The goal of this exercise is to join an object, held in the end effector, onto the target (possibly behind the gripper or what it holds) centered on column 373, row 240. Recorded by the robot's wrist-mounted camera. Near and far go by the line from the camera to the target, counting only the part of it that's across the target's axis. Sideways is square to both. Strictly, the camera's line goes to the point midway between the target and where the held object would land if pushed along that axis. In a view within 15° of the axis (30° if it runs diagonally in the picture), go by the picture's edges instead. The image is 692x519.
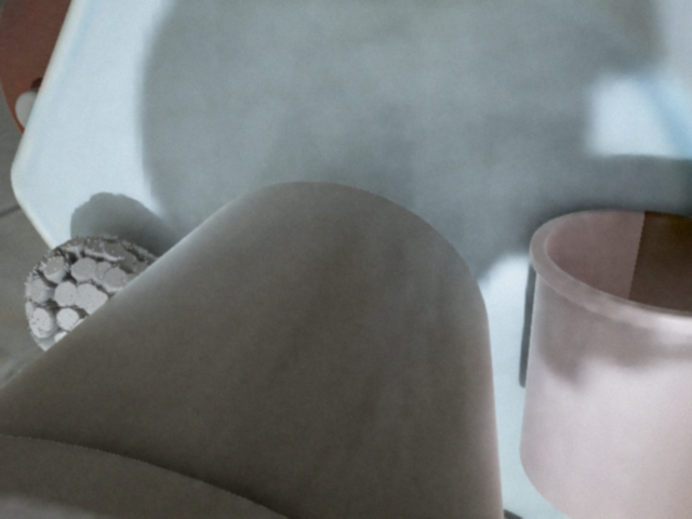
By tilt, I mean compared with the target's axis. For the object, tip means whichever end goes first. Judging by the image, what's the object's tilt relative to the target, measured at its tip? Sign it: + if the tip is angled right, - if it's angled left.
-4°
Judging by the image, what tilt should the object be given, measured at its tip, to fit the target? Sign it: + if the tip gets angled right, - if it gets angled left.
4°
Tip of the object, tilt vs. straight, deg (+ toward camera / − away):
7°
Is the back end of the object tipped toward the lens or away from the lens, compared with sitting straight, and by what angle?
Away from the lens, 7°
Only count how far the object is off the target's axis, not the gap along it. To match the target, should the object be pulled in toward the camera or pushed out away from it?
Pulled in
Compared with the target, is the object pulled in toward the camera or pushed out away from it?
Pushed out
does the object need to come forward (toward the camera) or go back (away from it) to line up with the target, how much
forward, 8.1 mm
